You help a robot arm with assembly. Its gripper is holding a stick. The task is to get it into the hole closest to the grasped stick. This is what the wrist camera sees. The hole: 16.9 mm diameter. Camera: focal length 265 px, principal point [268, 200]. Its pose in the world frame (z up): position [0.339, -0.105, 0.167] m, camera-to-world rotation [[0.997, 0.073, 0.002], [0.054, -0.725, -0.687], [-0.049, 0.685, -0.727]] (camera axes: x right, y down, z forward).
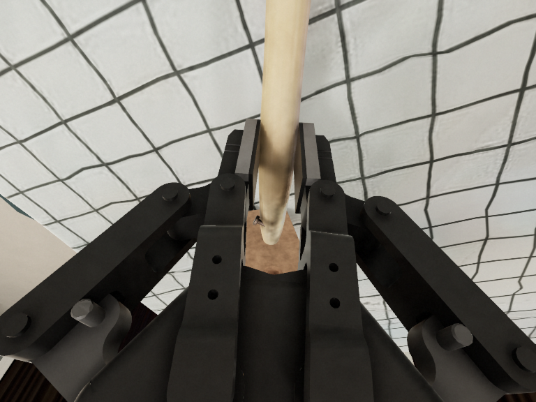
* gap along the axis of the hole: 30 mm
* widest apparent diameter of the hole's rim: 24 px
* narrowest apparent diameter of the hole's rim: 21 px
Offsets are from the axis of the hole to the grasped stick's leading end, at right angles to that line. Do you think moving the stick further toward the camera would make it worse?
No
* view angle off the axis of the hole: 31 degrees
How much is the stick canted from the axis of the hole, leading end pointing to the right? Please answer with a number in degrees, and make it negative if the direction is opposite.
1
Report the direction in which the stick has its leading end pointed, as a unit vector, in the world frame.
[0.01, -1.00, 0.07]
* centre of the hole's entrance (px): [271, 276]
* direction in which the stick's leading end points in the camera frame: [-0.04, 0.77, 0.64]
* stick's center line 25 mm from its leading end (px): [273, 209]
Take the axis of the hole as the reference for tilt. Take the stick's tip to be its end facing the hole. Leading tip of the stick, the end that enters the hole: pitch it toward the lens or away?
Away
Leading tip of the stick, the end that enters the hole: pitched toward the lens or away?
Toward the lens
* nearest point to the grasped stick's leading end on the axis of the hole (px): [274, 250]
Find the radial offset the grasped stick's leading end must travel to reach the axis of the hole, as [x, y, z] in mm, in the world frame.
[2.9, 0.0, 8.6]
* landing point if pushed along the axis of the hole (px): [268, 265]
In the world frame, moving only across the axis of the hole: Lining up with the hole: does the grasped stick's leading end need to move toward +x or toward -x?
+x
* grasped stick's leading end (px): [270, 238]
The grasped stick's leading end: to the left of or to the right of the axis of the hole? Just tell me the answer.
left
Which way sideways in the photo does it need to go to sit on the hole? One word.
right
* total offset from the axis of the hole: 9 mm
